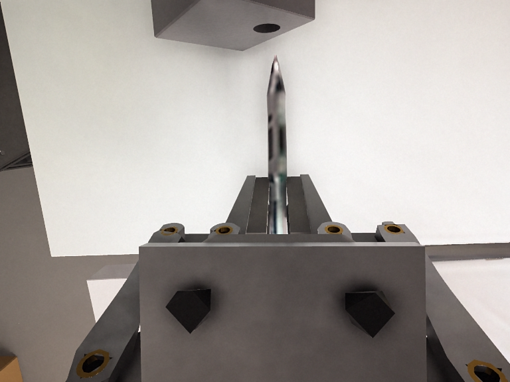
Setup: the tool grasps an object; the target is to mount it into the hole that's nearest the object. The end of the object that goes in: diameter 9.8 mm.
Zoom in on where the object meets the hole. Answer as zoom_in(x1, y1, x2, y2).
zoom_in(210, 0, 330, 120)
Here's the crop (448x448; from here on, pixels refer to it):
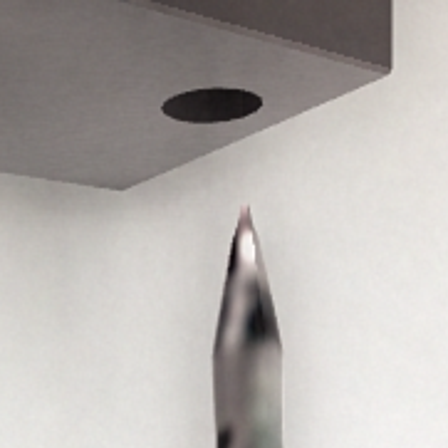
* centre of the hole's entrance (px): [212, 106]
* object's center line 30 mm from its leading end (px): [248, 437]
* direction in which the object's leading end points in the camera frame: [-0.03, -0.98, -0.19]
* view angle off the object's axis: 76°
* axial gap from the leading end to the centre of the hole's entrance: 9.1 mm
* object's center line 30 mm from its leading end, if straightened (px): [250, 437]
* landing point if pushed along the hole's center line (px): [243, 131]
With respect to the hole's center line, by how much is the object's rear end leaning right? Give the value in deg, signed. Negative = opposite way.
-1
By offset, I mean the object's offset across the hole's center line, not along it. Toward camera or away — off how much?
10.3 mm away from the camera.
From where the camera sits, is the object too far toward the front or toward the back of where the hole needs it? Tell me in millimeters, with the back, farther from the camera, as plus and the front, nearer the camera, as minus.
+10.3 mm
